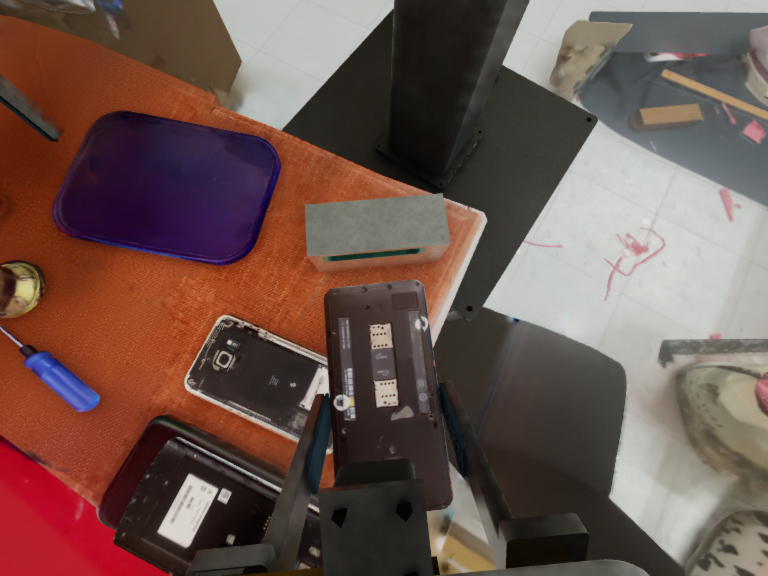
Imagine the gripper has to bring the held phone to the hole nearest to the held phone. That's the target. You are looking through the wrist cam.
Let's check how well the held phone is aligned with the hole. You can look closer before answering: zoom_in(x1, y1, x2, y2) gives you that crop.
zoom_in(230, 150, 620, 540)
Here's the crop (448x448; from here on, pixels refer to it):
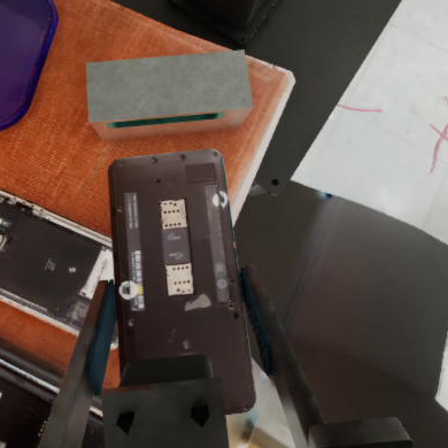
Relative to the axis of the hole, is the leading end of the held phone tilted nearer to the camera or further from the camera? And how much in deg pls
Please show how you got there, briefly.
If it were straight, the held phone would be seen about 77° from end-on
It's seen about 77° from end-on
Its back end leans 77 - 77 = 0°
Answer: 0 degrees
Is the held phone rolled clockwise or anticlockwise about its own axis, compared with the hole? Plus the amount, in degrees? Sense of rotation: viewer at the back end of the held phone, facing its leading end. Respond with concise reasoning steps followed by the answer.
Across its leading end, its midline runs from (113, 160) to (215, 149)
Matched to the hole, that would run from (113, 159) to (215, 149)
So it's rolled about 2° anticlockwise
Answer: 2 degrees anticlockwise
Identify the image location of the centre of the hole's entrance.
(165, 120)
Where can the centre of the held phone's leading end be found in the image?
(164, 154)
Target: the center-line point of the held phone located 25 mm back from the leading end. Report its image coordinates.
(168, 193)
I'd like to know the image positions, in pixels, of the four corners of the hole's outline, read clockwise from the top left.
(111, 122), (218, 112), (216, 118), (114, 128)
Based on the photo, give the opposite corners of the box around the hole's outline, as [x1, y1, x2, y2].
[111, 112, 218, 128]
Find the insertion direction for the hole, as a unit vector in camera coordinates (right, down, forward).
[-0.10, -0.97, 0.21]
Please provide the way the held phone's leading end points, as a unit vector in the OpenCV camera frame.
[-0.11, -0.97, 0.21]
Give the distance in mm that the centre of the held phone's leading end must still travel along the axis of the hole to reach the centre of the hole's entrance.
30.8 mm
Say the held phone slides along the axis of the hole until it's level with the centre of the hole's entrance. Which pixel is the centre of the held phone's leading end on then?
(160, 109)
